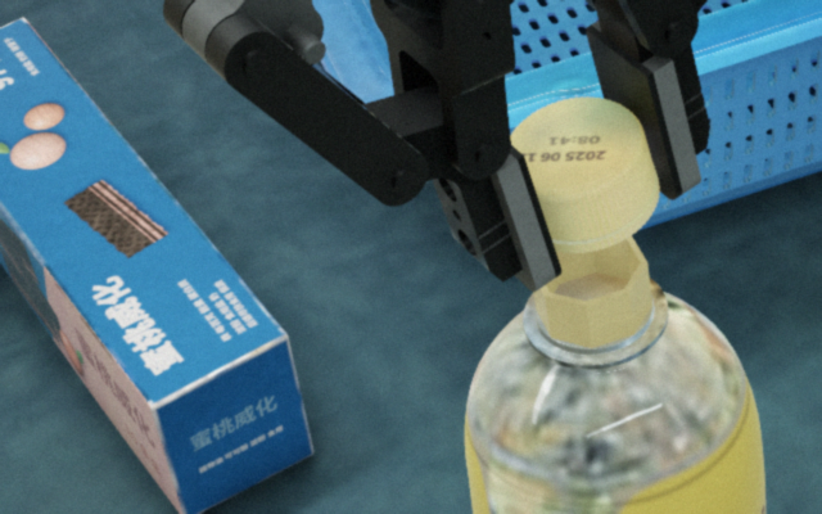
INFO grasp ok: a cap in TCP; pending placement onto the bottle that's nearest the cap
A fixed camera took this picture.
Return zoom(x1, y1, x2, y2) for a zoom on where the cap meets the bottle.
zoom(460, 50, 750, 340)
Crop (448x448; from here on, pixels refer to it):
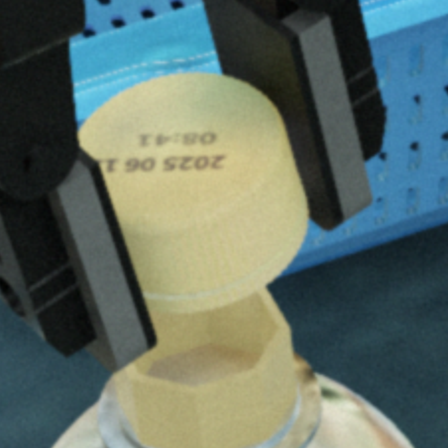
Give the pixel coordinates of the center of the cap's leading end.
(197, 231)
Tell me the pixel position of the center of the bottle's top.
(198, 331)
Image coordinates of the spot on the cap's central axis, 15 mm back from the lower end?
(175, 154)
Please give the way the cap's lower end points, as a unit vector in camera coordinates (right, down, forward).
[0.25, 0.67, 0.70]
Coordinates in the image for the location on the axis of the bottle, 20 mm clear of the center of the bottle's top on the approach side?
(183, 224)
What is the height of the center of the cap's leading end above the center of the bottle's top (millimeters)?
20.3 mm
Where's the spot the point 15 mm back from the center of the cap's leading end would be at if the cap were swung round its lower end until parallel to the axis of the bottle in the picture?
(186, 148)
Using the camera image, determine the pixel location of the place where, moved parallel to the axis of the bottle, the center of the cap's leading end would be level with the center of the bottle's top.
(212, 340)
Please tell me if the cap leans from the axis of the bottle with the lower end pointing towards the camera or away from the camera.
Away
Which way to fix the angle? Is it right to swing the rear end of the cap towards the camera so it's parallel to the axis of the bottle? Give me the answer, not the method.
No
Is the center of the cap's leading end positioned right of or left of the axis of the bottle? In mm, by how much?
Right, 1.8 mm
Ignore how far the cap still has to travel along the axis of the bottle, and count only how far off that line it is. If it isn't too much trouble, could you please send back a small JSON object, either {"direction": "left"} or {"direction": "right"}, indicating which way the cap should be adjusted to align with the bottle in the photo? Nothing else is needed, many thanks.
{"direction": "left"}
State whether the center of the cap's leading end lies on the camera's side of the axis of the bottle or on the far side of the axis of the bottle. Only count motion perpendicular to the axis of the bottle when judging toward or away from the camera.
Camera's side
